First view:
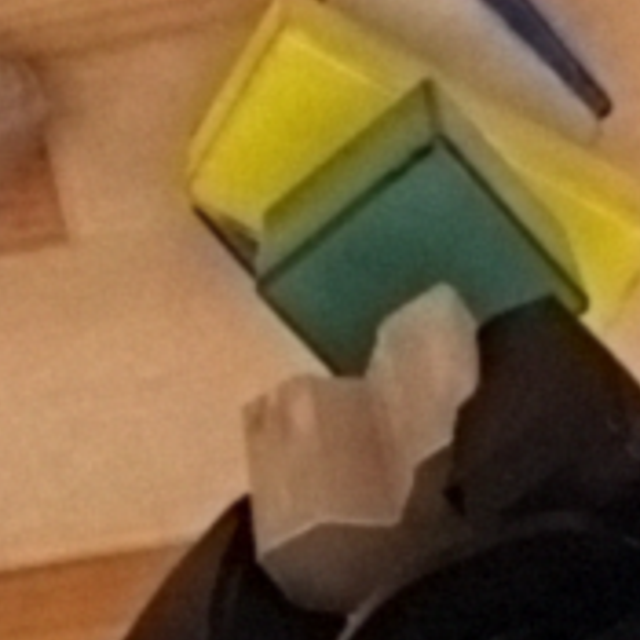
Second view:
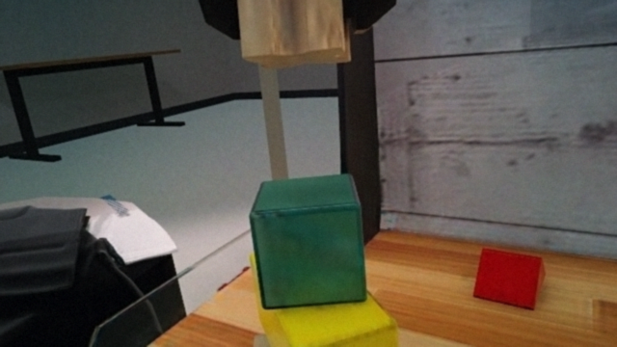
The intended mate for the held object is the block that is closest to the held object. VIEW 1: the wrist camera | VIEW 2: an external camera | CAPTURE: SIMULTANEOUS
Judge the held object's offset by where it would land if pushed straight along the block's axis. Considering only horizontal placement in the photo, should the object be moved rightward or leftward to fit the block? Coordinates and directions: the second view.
It should be moved leftward.
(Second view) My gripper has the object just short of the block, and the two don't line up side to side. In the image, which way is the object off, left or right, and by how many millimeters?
Right, 2.6 mm
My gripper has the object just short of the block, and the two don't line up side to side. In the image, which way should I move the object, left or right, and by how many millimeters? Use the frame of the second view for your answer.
Left, 2.6 mm
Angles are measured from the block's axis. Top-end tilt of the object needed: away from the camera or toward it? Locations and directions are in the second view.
The top end needs tilting 10° toward the camera.
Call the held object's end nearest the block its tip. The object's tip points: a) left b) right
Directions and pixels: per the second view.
a
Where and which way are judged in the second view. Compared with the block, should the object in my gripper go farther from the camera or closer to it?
It should go farther from the camera.
